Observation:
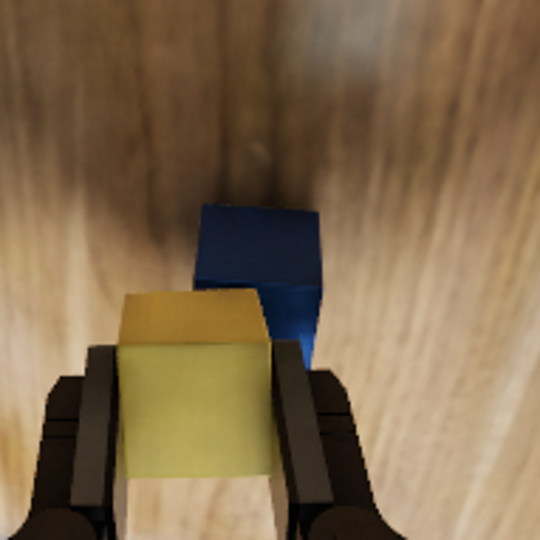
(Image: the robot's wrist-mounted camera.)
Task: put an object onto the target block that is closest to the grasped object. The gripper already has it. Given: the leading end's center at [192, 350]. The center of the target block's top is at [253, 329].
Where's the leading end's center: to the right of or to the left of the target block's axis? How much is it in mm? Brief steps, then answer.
Leading end at [192, 350], target block at [253, 329]
Gap along the axis ≈ 6.7 mm
Pushed straight on, it lands at [194, 327]
Its miss has a component of 58.6 px to the left
Scale that way ≈ 4.94 px/mm
Offset = 58.6 / 4.94 = 11.9 mm
=> left, 11.9 mm
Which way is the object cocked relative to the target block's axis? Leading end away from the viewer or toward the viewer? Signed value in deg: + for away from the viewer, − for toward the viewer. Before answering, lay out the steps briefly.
If it were straight, the object would be seen about 47° from end-on
It's seen about 24° from end-on
Its tail end leans 47 - 24 = 23° toward the viewer, so its leading end points away from the viewer
=> +23
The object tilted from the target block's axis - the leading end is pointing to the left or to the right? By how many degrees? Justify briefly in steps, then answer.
Leading end at [192, 350]
20 mm back along its center line: [194, 397]
If it were straight, that would be at [183, 430]
The difference has a component of 9.4 px to the right
At about 5.59 px/mm, that's 9.4 / 5.59 = 1.7 mm
Its tail end leans asin(1.7 / 20) = 5° that way, so its leading end points to the left
=> left, 5°
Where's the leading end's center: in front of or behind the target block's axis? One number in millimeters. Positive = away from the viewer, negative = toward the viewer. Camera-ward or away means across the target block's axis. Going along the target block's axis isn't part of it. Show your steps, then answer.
Leading end at [192, 350], target block at [253, 329]
Gap along the axis ≈ 6.7 mm
Pushed straight on, it lands at [194, 327]
Its miss has a component of 2.2 px away from the viewer
Scale that way ≈ 3.48 px/mm
Offset = 2.2 / 3.48 = 0.6 mm
=> +0.6
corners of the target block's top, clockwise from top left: [192, 278], [325, 288], [310, 377], [188, 366]
